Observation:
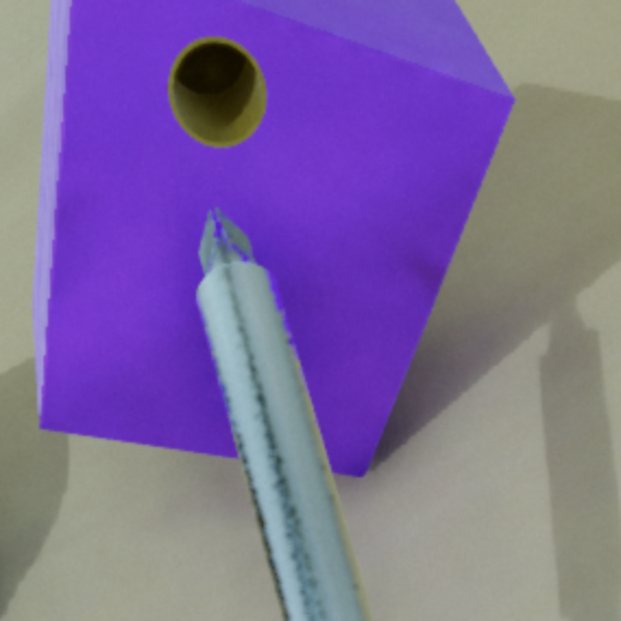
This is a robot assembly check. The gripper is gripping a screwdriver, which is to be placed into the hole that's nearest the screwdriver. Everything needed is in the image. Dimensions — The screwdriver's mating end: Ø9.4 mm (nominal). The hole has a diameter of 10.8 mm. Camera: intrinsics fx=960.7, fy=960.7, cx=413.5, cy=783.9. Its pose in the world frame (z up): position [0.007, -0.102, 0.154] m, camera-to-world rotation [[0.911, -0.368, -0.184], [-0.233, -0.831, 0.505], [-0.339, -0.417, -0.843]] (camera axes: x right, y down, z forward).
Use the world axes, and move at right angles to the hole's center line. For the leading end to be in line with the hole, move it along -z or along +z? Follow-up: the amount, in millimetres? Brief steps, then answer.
Move right ≈ 4.0 mm, along [0.97, 0.00, -0.25]
Move to the far side ≈ -3.5 mm, along [-0.25, 0.00, -0.97]
z: 4.0 × -0.25 + -3.5 × -0.97 = 2.4 mm
=> +z, 2.4 mm
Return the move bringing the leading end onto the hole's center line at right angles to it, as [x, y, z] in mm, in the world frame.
[4.7, 0.0, 2.4]
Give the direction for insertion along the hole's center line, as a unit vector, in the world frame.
[0.00, 1.00, 0.00]
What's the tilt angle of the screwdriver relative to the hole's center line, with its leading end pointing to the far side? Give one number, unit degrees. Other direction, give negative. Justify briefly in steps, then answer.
If it were straight, the screwdriver would be seen about 27° from end-on
It's seen about 46° from end-on
Its tail end leans 46 - 27 = 19° to the far side, so its leading end points to the near side
=> -19
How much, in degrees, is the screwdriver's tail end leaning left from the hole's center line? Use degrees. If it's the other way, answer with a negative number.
-1
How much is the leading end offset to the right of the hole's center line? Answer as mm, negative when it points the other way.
-4.0
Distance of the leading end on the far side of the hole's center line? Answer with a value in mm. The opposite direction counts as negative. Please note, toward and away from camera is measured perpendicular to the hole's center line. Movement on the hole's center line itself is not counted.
3.5
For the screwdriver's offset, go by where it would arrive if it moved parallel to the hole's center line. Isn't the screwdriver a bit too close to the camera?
No
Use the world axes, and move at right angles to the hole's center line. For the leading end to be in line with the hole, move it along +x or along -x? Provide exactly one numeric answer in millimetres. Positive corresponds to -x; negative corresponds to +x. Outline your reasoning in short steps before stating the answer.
Move right ≈ 4.0 mm, along [0.97, 0.00, -0.25]
Move to the far side ≈ -3.5 mm, along [-0.25, 0.00, -0.97]
x: 4.0 × 0.97 + -3.5 × -0.25 = 4.8 mm
=> -4.8
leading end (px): (213, 209)
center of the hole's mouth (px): (218, 94)
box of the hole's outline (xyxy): [173, 42, 261, 142]
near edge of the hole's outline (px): (205, 43)
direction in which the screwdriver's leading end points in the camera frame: [-0.27, -0.94, 0.19]
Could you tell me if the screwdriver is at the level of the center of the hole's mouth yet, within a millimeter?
no
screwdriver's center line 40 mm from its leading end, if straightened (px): (267, 432)
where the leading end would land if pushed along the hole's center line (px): (194, 132)
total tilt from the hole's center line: 19°
